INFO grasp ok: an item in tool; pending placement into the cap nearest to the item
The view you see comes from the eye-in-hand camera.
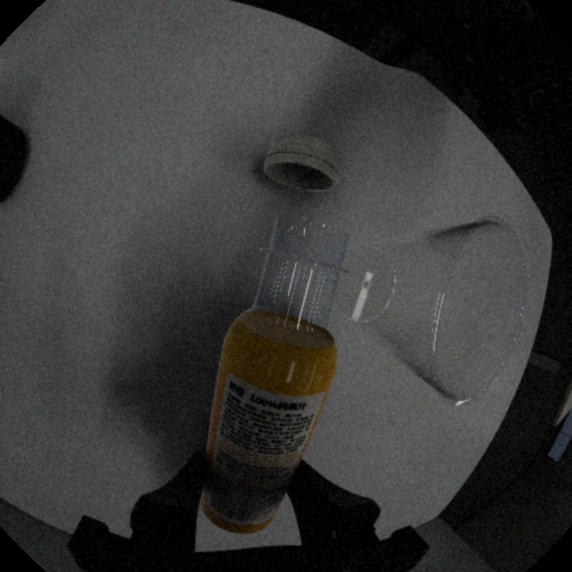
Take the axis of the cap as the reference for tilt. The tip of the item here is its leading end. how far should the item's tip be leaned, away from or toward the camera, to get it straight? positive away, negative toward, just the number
+4.4°
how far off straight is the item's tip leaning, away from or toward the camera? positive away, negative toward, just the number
-4.4°
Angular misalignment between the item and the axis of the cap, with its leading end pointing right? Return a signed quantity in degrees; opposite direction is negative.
0.8
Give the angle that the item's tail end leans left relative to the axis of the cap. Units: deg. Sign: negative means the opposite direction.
0.8
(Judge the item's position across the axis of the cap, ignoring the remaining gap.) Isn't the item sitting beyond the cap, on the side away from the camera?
No
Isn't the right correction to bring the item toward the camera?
No
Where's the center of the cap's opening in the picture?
[299, 177]
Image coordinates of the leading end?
[313, 226]
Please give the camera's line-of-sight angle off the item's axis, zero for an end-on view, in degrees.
83.6
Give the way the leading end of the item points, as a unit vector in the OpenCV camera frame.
[0.24, -0.96, -0.14]
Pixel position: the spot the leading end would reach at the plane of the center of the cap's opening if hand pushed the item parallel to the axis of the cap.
[326, 170]
